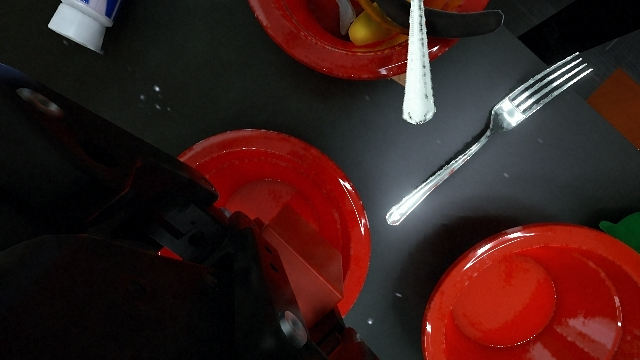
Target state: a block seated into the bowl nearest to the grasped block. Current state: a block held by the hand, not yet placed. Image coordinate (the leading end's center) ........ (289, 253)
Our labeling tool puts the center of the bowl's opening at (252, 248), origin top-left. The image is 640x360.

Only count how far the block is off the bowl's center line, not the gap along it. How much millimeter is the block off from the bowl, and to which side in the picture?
33.8 mm to the right
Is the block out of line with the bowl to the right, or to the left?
right
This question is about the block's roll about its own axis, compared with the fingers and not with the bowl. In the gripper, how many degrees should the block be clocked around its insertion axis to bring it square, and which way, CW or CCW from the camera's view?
3° CW
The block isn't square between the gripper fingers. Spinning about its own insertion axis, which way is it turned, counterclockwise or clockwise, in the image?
counterclockwise
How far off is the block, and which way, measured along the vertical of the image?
10.2 mm toward the top
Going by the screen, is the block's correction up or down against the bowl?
The correction is down on the screen.
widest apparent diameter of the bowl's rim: 196 px
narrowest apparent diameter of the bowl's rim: 184 px
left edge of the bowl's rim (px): (158, 245)
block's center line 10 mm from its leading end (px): (286, 260)
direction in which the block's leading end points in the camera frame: [0.06, -0.12, 0.99]
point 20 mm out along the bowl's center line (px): (243, 259)
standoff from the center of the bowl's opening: 0.0310 m
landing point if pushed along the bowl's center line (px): (297, 235)
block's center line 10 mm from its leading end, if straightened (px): (286, 260)
